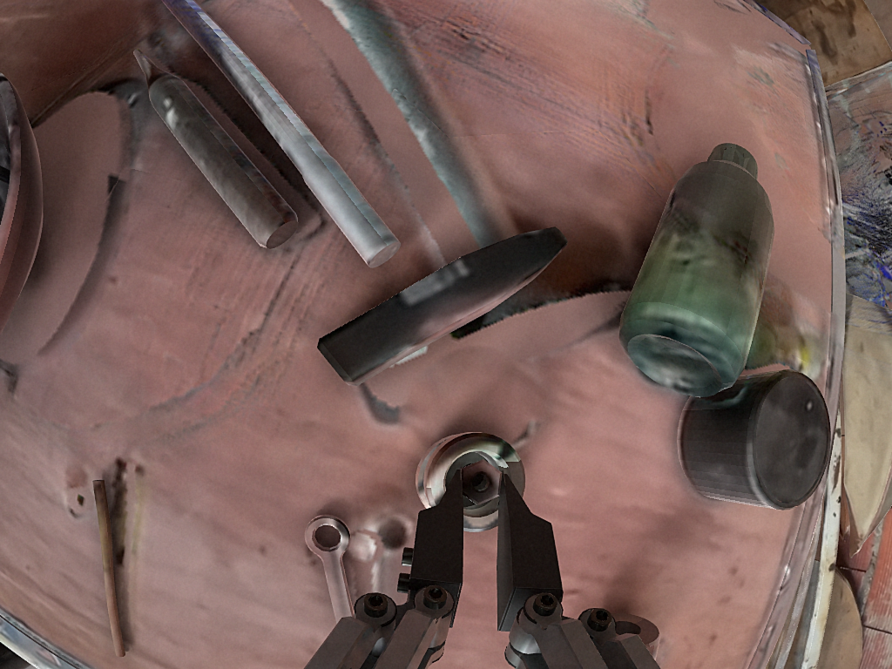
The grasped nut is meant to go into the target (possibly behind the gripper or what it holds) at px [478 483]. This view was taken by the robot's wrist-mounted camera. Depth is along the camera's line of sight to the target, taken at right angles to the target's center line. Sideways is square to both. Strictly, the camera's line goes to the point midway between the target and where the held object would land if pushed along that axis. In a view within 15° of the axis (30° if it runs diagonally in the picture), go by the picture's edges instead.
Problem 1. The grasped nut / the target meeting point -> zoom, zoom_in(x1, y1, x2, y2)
zoom_in(410, 430, 540, 560)
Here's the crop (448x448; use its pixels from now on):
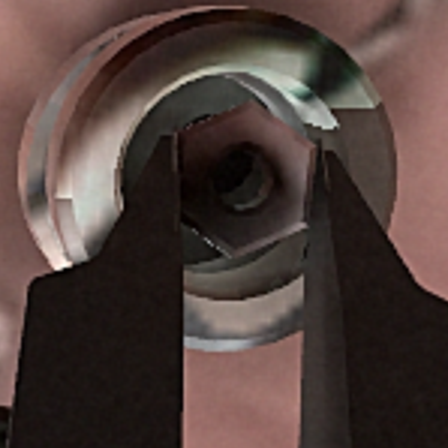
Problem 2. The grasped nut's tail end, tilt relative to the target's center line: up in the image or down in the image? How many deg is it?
2.1 degrees up
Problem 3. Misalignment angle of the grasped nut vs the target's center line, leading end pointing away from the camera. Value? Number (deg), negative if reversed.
+10.7
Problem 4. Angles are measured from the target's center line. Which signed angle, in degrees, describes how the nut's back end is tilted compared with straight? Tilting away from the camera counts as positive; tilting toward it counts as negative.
-10.7°
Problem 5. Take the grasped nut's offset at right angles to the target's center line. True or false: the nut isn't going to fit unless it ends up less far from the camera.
False
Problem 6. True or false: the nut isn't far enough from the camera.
True
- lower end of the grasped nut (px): [234, 178]
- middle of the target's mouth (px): [235, 183]
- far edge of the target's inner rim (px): [333, 236]
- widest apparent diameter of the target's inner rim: 237 px
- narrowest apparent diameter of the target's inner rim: 224 px
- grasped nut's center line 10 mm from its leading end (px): [243, 179]
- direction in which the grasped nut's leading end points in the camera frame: [-0.03, 0.30, 0.95]
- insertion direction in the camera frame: [-0.17, 0.18, 0.97]
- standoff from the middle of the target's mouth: 4.4 mm
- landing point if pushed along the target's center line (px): [224, 173]
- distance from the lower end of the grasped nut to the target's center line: 1.7 mm
